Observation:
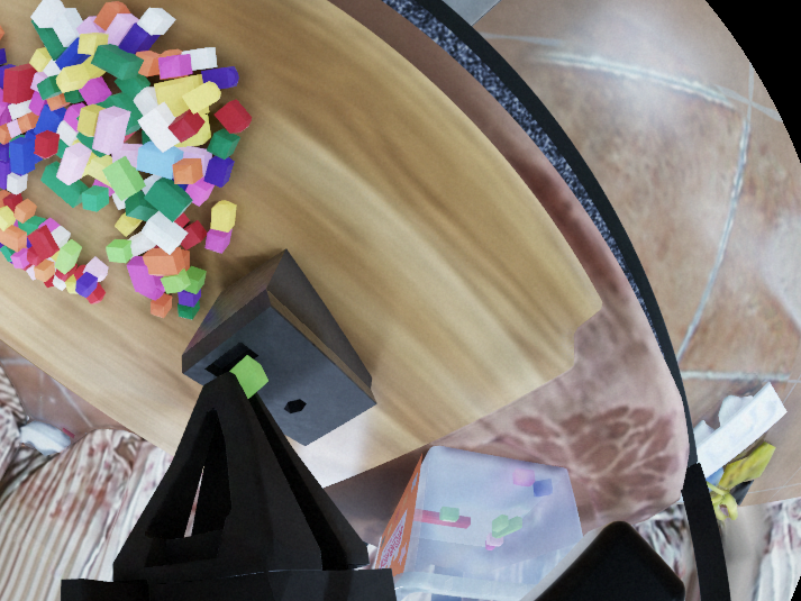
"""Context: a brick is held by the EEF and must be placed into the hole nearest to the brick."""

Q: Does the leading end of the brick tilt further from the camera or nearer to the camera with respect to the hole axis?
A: Further

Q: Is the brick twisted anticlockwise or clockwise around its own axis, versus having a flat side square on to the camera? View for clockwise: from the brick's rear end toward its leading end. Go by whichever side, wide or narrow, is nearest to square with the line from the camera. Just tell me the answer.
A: Anticlockwise

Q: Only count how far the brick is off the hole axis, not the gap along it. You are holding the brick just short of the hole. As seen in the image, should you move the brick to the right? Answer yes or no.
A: No

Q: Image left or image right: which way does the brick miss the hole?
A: Image right

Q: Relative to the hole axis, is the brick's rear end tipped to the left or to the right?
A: Right

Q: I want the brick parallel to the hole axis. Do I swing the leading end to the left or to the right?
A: Right

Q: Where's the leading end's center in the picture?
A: [238, 373]

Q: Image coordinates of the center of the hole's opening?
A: [231, 362]

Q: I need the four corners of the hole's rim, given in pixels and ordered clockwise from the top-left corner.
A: [204, 368], [240, 341], [258, 355], [223, 381]

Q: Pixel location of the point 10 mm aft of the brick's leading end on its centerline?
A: [246, 391]

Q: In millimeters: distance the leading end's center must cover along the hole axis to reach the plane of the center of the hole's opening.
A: 6.8 mm

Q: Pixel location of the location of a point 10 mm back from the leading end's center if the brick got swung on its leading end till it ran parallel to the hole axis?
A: [242, 393]

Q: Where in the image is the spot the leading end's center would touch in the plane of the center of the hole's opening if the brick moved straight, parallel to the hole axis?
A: [236, 361]
